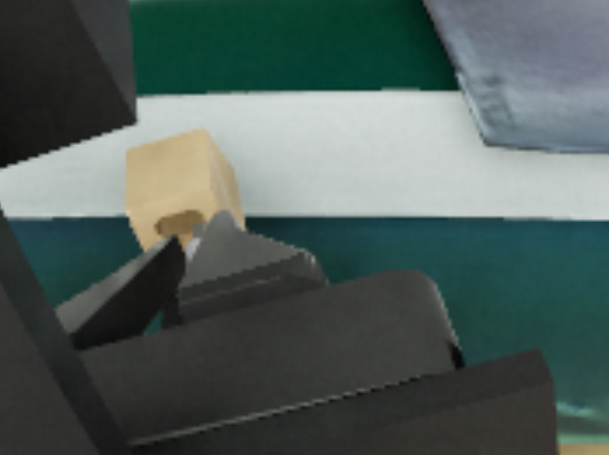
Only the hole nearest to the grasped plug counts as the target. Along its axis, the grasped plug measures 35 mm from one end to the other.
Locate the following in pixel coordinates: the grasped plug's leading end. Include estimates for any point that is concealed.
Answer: (207,225)

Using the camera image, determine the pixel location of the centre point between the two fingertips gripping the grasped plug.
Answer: (205,247)

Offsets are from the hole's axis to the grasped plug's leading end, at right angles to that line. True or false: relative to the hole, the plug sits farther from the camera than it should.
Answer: False

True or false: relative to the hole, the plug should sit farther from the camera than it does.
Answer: True

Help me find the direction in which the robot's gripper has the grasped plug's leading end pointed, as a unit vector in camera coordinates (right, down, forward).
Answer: [-0.11, -0.76, 0.64]

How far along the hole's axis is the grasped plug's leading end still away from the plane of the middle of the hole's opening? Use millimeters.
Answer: 4.5 mm

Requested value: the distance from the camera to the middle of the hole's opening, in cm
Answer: 20.9 cm

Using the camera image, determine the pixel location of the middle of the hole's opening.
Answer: (180,224)

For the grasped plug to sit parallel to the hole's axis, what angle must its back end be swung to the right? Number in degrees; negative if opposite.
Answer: -0.1

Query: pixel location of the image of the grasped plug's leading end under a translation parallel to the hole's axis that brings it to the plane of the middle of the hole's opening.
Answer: (206,213)

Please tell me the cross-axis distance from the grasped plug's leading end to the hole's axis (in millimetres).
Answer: 7.4
